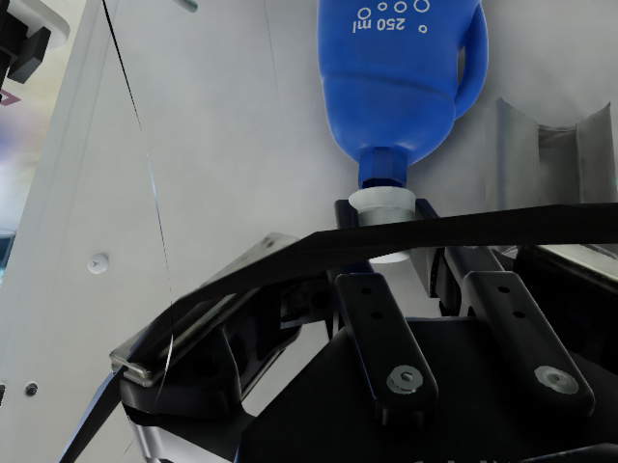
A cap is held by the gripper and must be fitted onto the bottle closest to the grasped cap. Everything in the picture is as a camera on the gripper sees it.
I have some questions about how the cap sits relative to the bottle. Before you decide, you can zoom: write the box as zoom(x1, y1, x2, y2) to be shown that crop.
zoom(290, 110, 460, 280)
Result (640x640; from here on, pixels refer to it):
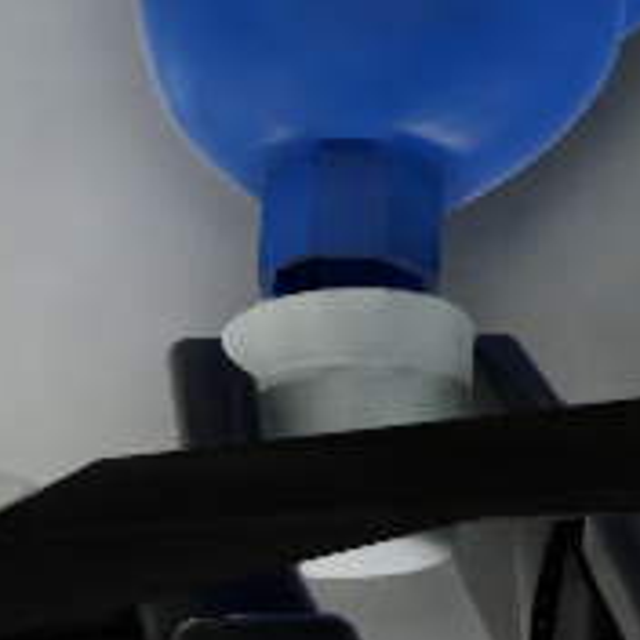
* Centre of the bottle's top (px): (346, 286)
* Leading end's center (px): (345, 330)
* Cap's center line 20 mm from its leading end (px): (356, 523)
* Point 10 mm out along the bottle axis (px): (341, 375)
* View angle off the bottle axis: 68 deg
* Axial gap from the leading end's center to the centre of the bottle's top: 7 mm
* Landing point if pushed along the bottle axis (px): (349, 262)

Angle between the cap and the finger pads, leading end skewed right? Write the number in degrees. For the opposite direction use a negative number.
1

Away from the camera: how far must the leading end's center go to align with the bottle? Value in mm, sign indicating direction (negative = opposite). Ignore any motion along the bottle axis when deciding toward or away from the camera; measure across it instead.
6

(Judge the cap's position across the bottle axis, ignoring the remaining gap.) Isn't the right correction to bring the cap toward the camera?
No

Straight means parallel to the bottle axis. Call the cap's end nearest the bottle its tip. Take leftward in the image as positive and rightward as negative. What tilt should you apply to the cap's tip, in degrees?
-6°

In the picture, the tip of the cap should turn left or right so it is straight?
right
